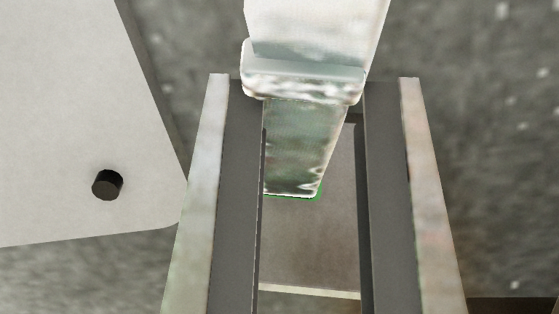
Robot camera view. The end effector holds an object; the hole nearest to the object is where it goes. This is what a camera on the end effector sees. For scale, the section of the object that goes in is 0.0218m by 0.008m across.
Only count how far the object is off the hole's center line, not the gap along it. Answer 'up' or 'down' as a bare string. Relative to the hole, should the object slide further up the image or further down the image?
up
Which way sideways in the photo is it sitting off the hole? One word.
left
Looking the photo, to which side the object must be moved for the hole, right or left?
Right
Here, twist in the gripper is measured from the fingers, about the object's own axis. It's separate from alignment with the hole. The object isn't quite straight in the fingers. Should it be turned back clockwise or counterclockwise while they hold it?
It should be turned back counterclockwise, 3 degrees.
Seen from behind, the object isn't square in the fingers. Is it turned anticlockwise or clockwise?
clockwise
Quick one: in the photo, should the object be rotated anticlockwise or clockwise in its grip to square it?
It should be rotated anticlockwise in its grip.
